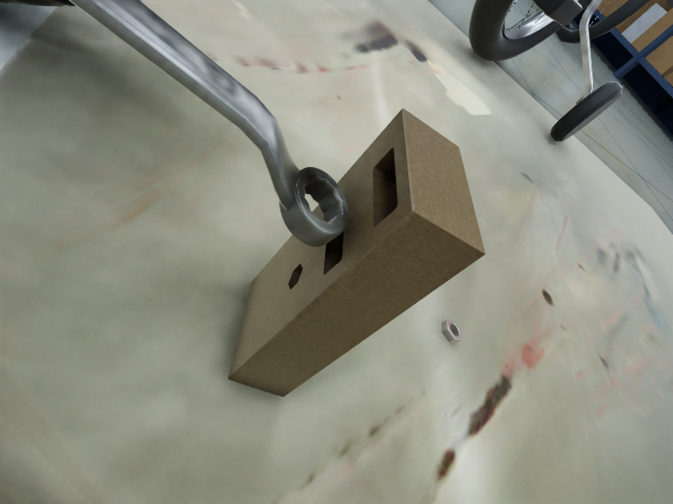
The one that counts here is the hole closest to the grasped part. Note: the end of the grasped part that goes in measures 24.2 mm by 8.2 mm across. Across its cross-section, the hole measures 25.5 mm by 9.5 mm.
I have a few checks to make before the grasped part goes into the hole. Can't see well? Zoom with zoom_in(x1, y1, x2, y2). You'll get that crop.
zoom_in(20, 0, 420, 400)
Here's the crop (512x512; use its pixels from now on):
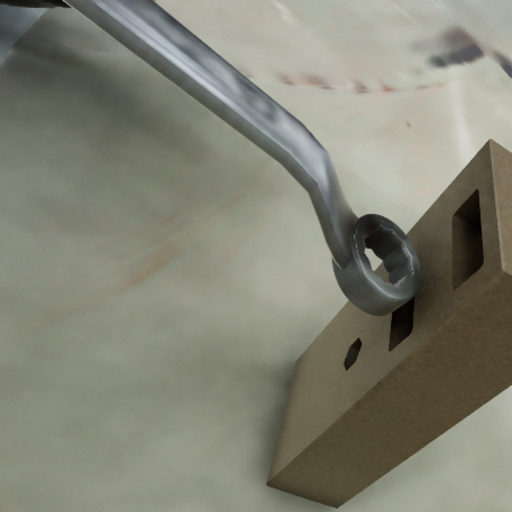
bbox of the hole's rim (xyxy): [388, 253, 417, 355]
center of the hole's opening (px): (403, 302)
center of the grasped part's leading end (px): (410, 288)
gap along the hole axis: 1 mm
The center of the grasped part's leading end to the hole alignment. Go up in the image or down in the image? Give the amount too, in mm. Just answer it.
down, 4 mm
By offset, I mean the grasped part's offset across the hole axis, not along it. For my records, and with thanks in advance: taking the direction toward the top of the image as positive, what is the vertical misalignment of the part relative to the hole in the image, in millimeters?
+4 mm
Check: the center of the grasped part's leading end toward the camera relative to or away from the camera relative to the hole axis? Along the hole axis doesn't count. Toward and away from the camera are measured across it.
toward
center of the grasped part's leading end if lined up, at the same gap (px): (399, 300)
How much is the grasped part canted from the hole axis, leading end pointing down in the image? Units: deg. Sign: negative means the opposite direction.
7.1
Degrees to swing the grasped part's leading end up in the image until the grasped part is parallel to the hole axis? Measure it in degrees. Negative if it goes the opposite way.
7.1
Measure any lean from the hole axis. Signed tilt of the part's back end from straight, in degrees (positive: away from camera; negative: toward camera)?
-4.4°
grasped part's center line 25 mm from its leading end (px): (320, 223)
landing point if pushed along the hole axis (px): (413, 289)
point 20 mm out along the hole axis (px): (326, 262)
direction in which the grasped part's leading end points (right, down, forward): [0.74, 0.50, 0.45]
